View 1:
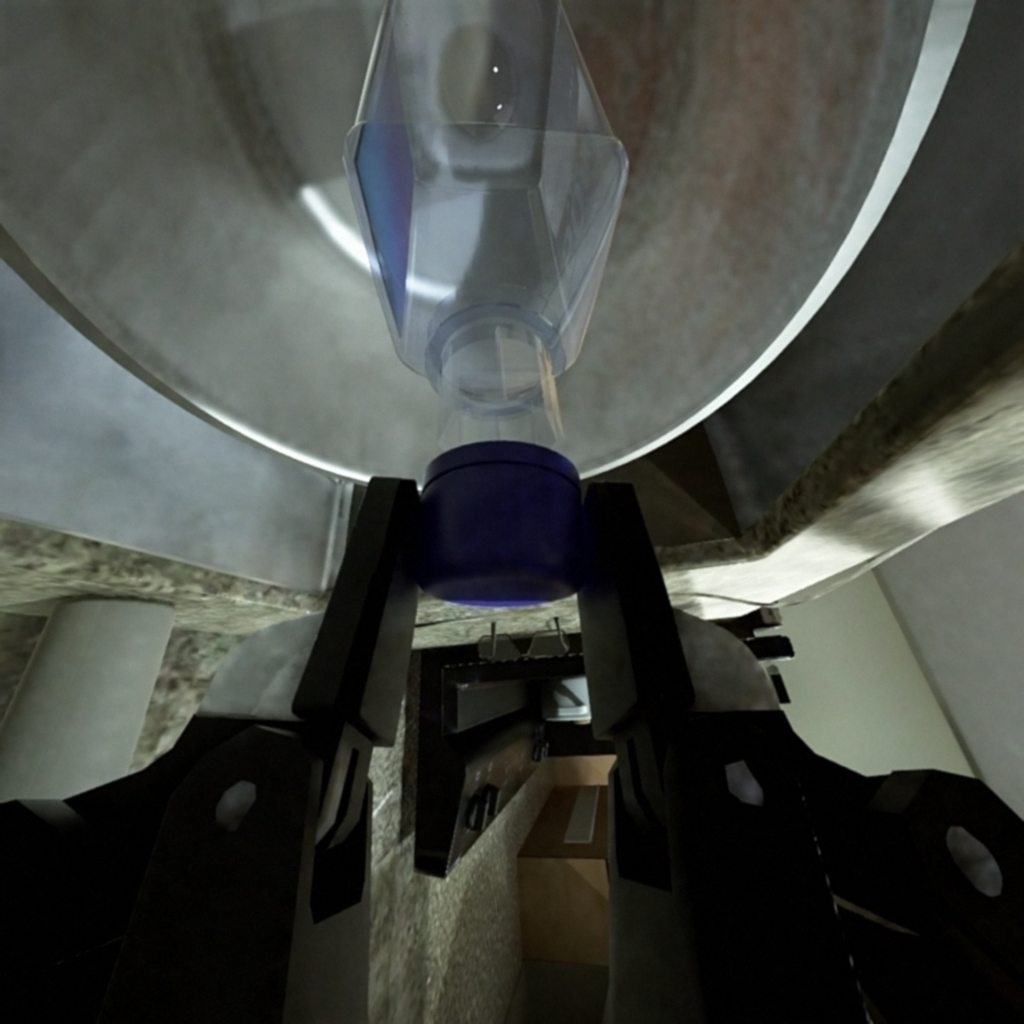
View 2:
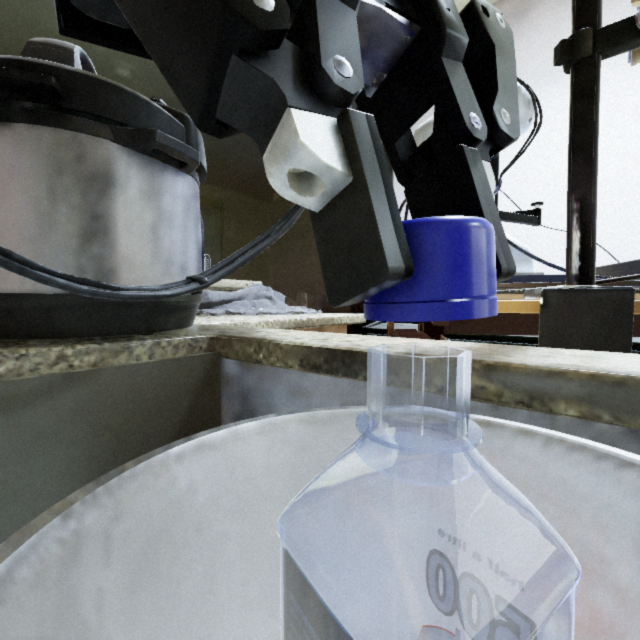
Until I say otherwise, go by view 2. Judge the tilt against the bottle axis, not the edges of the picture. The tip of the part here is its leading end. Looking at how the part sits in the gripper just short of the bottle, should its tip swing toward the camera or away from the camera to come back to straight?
Its tip should swing 2° toward the camera.
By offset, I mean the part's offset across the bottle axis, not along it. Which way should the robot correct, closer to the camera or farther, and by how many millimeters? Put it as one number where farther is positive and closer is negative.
+2.2 mm
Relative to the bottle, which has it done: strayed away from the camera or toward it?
toward
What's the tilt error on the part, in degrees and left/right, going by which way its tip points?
3° right
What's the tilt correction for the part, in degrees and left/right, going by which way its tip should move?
3° left
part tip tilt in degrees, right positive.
3
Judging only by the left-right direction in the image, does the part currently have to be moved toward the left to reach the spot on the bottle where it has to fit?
Yes
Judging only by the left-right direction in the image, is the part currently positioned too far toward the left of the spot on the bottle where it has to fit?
No
